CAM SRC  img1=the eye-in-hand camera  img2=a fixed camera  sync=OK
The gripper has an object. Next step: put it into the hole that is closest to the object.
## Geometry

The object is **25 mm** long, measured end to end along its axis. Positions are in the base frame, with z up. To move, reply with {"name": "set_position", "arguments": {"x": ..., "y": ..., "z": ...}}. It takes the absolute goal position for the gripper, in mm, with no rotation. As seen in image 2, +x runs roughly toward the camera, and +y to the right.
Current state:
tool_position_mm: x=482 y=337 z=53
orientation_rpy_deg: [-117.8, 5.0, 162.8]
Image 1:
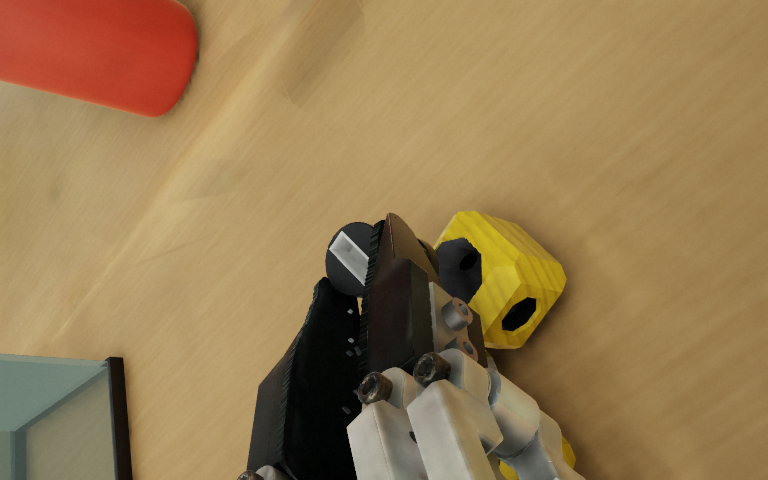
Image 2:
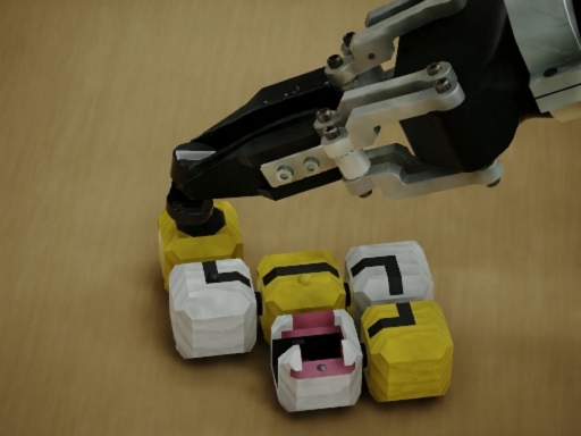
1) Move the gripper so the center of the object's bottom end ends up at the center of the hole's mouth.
{"name": "set_position", "arguments": {"x": 478, "y": 342, "z": 46}}

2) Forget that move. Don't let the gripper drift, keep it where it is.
{"name": "set_position", "arguments": {"x": 482, "y": 337, "z": 53}}

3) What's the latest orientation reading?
[-117.8, 5.0, 162.8]
